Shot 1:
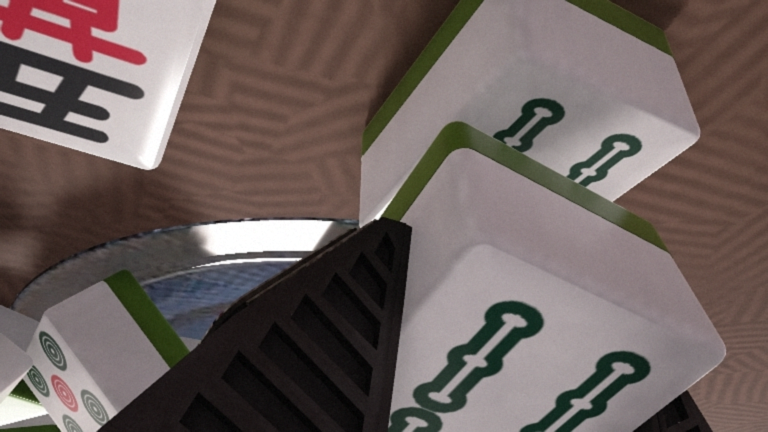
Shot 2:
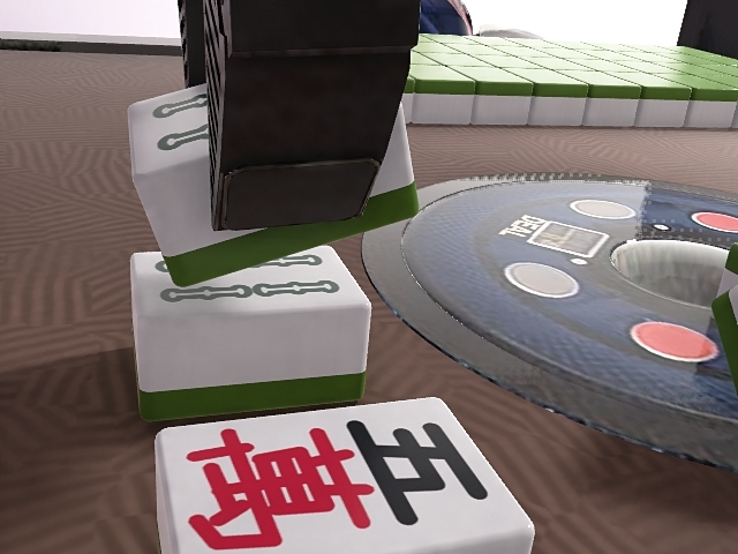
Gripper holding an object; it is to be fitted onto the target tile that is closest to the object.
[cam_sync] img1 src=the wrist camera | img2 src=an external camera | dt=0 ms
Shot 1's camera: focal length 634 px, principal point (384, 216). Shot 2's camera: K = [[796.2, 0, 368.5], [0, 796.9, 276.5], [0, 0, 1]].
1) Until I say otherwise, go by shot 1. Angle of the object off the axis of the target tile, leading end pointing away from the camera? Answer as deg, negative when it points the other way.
19
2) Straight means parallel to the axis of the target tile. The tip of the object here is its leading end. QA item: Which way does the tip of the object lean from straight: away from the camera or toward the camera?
The tip leans 19° away from the camera.
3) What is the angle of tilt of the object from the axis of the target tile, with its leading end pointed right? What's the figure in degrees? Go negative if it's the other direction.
-5
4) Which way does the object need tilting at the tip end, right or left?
Right
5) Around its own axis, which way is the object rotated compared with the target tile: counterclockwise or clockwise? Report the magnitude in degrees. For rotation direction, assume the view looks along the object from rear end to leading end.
clockwise, 2 degrees
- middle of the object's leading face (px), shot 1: (457, 290)
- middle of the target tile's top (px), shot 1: (513, 190)
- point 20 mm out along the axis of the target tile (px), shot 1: (527, 296)
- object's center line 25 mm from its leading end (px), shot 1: (480, 428)
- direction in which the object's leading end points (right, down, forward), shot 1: [-0.02, -0.58, 0.81]
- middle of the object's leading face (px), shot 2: (284, 211)
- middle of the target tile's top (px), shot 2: (246, 276)
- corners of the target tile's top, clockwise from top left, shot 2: (129, 250), (332, 242), (375, 304), (136, 319)
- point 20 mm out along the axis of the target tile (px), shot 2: (248, 191)
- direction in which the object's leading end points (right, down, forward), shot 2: [0.17, 0.79, 0.59]
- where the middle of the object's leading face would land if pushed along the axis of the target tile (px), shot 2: (281, 290)
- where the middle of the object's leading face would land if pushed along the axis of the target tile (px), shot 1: (451, 195)
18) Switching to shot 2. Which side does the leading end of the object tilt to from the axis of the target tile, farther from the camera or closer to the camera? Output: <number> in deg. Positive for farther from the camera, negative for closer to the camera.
11
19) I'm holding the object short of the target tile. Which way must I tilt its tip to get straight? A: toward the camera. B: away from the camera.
A
